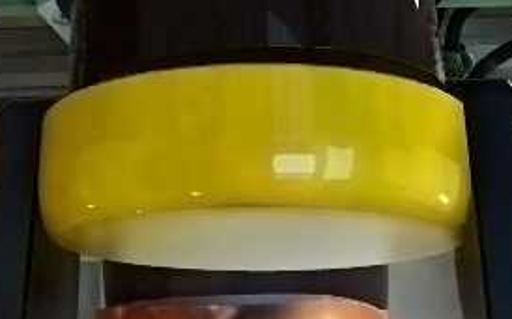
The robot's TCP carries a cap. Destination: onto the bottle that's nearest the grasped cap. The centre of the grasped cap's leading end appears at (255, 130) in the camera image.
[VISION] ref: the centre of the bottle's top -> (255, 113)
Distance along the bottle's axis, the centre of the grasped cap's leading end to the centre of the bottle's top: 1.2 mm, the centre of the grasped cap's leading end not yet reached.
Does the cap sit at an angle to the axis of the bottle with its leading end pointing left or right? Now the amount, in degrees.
2° right
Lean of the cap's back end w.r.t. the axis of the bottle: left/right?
Left
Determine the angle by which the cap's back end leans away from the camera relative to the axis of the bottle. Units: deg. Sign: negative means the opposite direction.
0
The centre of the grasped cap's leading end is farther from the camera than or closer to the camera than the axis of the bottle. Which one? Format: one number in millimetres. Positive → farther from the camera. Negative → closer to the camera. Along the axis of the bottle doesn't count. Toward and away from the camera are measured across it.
3.9
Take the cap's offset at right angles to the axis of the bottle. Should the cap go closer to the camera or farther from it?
Closer
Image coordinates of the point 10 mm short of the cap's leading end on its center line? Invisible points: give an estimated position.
(256, 206)
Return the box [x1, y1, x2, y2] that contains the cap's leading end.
[43, 62, 471, 176]
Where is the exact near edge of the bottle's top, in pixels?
(253, 48)
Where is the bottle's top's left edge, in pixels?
(67, 120)
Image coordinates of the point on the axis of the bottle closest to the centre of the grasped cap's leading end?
(256, 122)
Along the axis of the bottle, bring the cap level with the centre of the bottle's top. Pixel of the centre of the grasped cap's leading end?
(255, 121)
